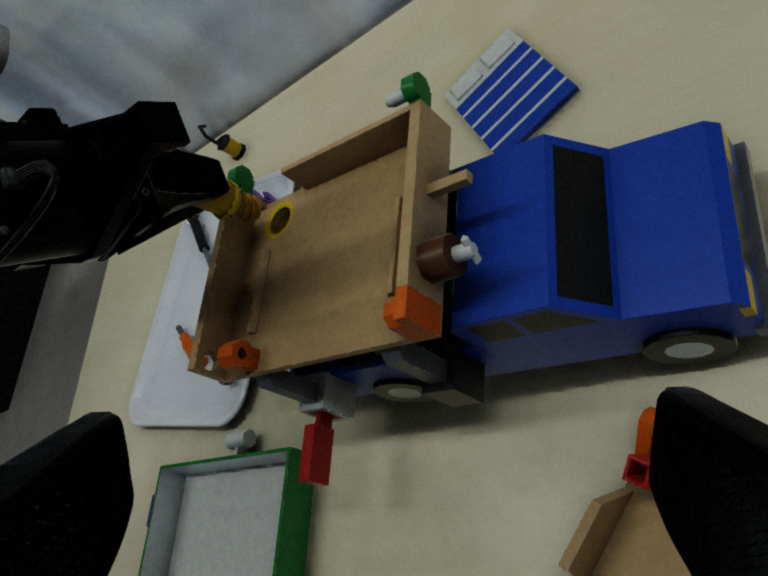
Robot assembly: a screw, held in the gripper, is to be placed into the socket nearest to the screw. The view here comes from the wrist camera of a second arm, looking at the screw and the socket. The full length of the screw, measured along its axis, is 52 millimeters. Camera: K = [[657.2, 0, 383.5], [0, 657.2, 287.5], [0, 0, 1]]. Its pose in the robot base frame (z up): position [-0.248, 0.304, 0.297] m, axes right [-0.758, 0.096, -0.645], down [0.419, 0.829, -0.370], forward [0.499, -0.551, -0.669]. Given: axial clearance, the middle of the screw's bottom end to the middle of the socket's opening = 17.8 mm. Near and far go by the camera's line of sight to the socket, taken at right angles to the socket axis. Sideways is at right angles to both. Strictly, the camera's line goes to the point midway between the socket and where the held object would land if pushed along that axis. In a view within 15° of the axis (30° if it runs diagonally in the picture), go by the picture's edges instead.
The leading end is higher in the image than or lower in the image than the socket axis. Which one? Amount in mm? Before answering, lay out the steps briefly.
Leading end at x=255, y=211, socket at x=279, y=219
Gap along the axis ≈ 17.8 mm
Pushed straight in, it lands at x=276, y=223
Its miss has a component of 4.3 px down in the image
Scale that way ≈ 1.51 px/mm
Offset = 4.3 / 1.51 = 2.8 mm
Final answer: lower, 2.8 mm
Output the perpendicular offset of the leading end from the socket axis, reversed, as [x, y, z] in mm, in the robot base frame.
[-3.0, -1.0, 0.0]
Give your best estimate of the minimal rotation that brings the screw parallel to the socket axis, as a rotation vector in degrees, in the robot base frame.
[8, -4, 0]
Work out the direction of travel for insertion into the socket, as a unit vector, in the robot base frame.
[0.00, 0.00, -1.00]
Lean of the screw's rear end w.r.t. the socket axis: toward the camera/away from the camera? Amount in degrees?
toward, 3°
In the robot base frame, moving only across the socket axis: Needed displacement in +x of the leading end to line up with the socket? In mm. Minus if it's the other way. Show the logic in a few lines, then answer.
Move down in the image ≈ -2.9 mm, along [0.75, 0.67, 0.00]
Move away from the camera ≈ -1.2 mm, along [0.67, -0.75, 0.00]
x: -2.9 × 0.75 + -1.2 × 0.67 = -3.0 mm
Final answer: -3.0
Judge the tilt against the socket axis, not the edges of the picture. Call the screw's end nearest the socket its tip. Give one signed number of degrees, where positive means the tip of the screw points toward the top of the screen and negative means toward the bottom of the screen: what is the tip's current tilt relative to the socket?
8
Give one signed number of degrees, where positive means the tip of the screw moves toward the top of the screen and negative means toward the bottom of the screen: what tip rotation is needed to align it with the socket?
-8
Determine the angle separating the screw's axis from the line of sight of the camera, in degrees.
58°
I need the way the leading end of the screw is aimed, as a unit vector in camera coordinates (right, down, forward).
[0.68, 0.22, 0.70]
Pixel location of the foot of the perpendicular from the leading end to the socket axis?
x=258, y=207
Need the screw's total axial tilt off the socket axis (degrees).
9°
